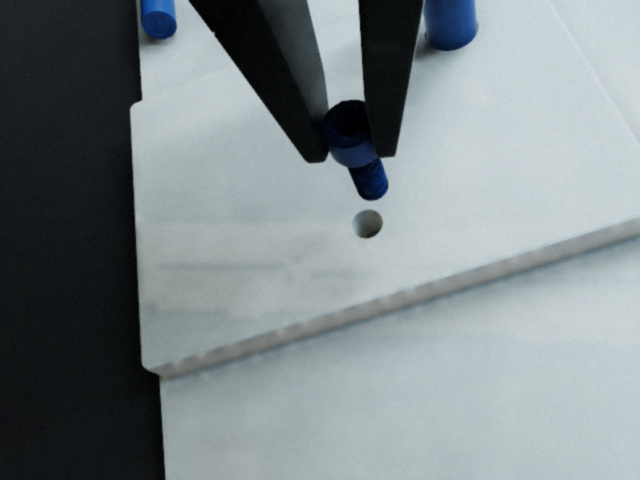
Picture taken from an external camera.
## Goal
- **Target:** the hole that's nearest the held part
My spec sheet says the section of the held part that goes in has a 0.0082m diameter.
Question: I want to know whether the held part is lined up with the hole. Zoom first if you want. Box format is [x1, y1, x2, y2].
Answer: [290, 110, 450, 270]
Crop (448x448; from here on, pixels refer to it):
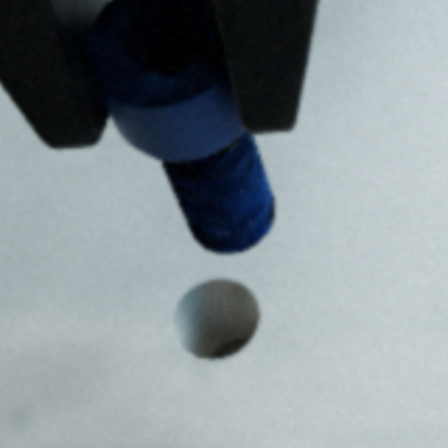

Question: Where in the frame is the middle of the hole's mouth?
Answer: (214, 318)

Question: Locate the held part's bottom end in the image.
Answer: (233, 217)

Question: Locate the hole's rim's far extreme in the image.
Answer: (199, 284)

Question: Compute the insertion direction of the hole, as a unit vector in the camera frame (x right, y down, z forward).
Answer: [0.29, 0.42, 0.86]

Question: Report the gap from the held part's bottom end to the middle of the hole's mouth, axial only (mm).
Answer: 17 mm

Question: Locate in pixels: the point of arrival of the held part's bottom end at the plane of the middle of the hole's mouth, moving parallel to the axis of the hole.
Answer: (268, 301)

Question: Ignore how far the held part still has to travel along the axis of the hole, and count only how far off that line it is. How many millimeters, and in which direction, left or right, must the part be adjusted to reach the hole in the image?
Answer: 6 mm, left
